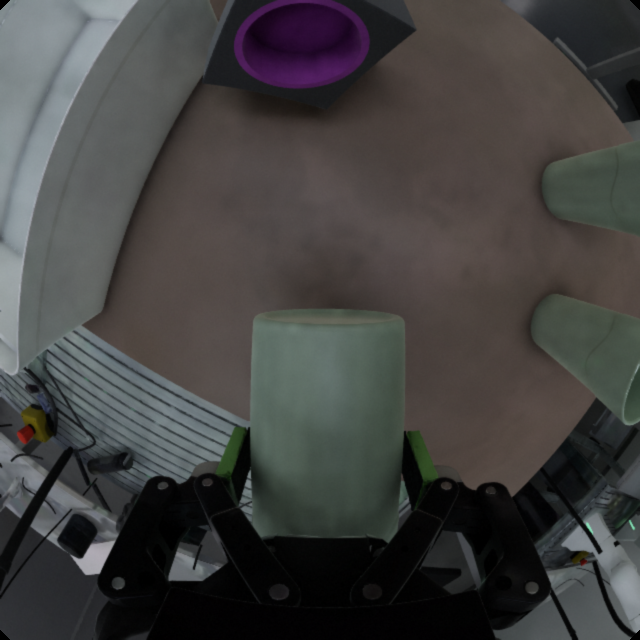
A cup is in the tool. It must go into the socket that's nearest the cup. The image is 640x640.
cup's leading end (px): (329, 314)
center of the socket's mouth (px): (302, 47)
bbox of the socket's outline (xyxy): [242, 3, 361, 84]
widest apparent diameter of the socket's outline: 119 px
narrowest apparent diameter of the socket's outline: 81 px
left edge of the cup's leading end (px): (255, 313)
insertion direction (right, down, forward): [-0.06, -1.00, -0.01]
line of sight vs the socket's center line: 40°
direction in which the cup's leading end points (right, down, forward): [0.01, -0.99, -0.13]
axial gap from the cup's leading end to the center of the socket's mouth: 162.6 mm
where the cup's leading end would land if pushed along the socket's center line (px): (309, 47)
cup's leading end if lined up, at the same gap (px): (318, 314)
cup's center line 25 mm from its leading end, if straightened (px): (332, 370)

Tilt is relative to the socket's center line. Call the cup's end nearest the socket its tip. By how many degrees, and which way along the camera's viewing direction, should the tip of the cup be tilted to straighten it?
7° away from the camera

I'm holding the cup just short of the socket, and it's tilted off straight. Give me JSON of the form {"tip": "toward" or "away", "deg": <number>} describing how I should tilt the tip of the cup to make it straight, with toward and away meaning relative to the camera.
{"tip": "away", "deg": 7}

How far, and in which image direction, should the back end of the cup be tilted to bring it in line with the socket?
4° to the right

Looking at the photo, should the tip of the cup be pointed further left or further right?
It should be pointed further left.
